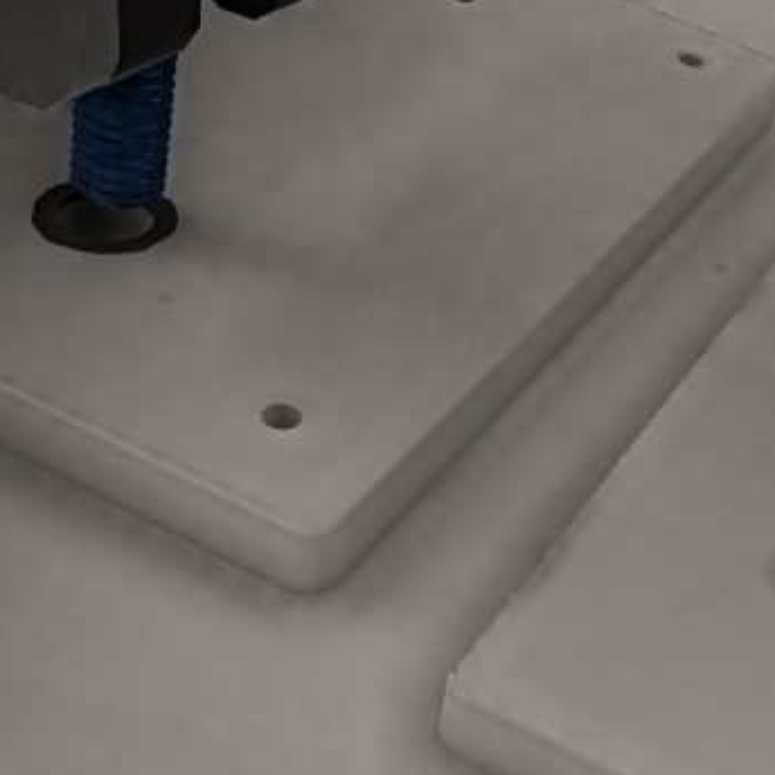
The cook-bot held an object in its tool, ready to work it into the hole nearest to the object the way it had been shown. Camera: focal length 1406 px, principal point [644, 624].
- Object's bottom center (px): [117, 185]
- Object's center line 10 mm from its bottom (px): [124, 84]
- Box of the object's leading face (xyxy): [69, 160, 164, 211]
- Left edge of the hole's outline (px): [54, 213]
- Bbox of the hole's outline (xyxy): [54, 188, 154, 241]
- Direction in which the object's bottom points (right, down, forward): [-0.31, 0.66, 0.68]

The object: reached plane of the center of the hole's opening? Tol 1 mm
No
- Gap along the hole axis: 0.44 cm
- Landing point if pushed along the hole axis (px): [120, 228]

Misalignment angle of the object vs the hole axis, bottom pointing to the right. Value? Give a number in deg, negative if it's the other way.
-6

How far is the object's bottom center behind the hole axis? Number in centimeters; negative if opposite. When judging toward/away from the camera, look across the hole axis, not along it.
-0.21

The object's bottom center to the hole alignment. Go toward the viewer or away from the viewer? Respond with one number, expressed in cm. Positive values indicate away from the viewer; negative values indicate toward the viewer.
0.21
